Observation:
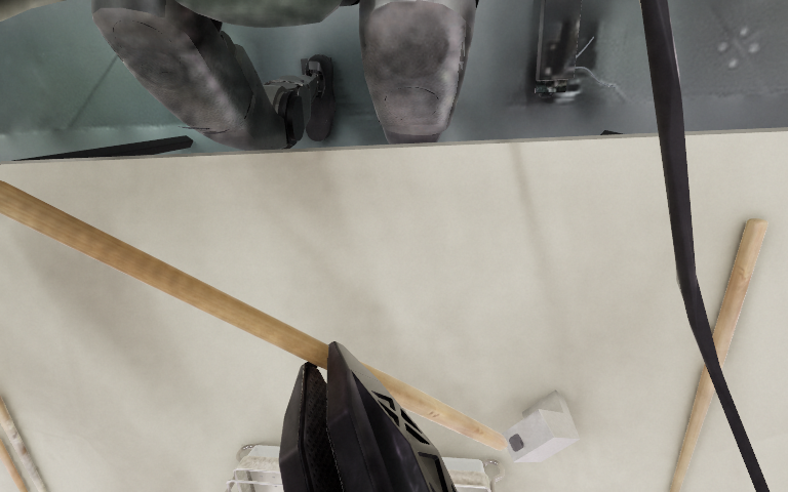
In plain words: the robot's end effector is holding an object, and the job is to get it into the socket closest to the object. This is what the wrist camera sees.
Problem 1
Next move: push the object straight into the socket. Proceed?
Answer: No. Tilt the object's tail end 8° down in the image and 12° away from the camera, pivoting on its leading end. Shift the object 0.5 mm up in the image and 0.7 mm away from the camera. Then slide it straight in.
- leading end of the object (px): [501, 443]
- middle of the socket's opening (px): [516, 442]
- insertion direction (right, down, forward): [0.71, 0.34, 0.62]
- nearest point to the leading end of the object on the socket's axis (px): [500, 442]
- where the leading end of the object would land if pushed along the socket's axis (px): [517, 443]
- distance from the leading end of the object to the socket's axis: 0.9 mm
